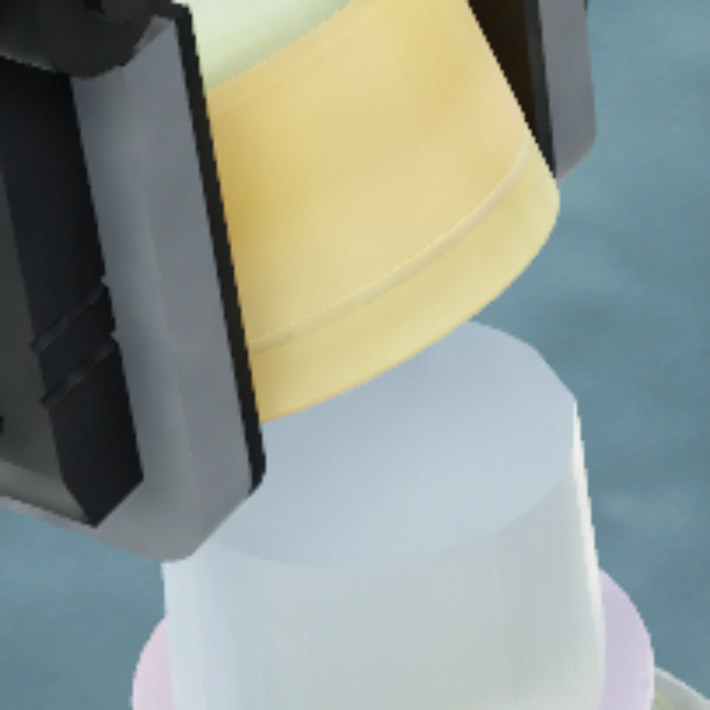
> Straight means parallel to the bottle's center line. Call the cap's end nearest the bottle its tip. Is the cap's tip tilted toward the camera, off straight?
Yes.
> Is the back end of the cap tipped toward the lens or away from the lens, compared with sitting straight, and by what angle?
Away from the lens, 14°
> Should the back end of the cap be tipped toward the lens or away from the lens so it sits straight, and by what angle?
Toward the lens, 14°
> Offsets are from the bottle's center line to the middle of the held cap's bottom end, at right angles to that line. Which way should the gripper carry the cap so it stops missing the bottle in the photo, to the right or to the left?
It should carry it to the right.
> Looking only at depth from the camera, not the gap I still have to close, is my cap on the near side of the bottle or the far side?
It's on the far side.
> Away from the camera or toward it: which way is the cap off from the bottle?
away
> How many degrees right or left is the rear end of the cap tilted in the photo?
18° left.
